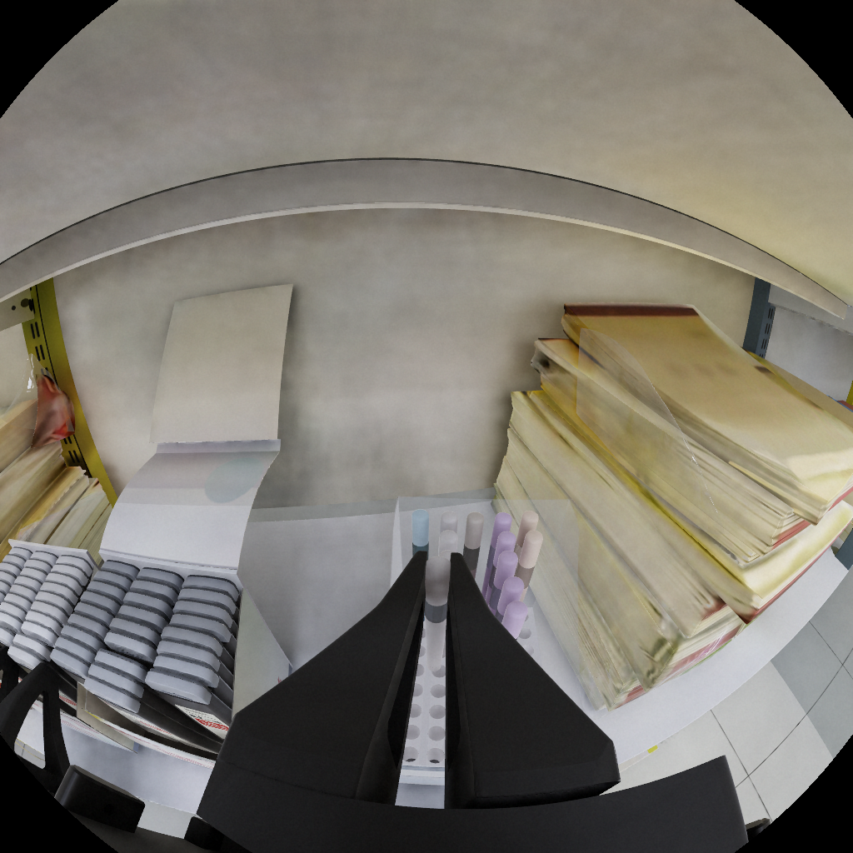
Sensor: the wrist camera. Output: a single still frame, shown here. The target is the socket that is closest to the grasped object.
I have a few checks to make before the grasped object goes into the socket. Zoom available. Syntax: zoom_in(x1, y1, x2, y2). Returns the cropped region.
zoom_in(380, 610, 480, 710)
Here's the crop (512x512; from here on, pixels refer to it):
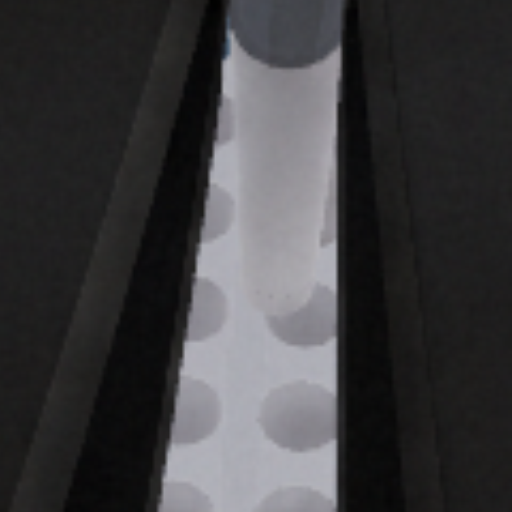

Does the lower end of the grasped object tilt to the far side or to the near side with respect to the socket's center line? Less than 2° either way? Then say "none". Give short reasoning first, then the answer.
If it were straight, the grasped object would be seen about 24° from end-on
It's seen about 12° from end-on
Its top leans 24 - 12 = 12° to the near side, so its lower end points to the far side
Final answer: far side

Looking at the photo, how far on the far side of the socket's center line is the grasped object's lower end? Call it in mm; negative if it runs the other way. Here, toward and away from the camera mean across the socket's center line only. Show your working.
Lower end at (277,284), socket at (305,312)
Gap along the axis ≈ 2.0 mm
Pushed straight in, it lands at (276,291)
Its miss has a component of 19.3 px to the far side
Scale that way ≈ 7.25 px/mm
Offset = 19.3 / 7.25 = 2.7 mm
Final answer: 2.7

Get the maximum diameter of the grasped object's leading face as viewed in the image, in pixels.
73 px

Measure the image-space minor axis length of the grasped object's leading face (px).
66 px

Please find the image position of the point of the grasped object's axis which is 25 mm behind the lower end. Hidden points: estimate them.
(279,239)

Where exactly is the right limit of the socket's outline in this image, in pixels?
(347,314)

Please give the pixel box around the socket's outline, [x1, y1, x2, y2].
[264, 277, 346, 347]

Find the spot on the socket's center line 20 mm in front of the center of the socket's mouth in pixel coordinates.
(311,243)

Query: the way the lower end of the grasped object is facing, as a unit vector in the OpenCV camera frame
[0.01, 0.76, 0.65]
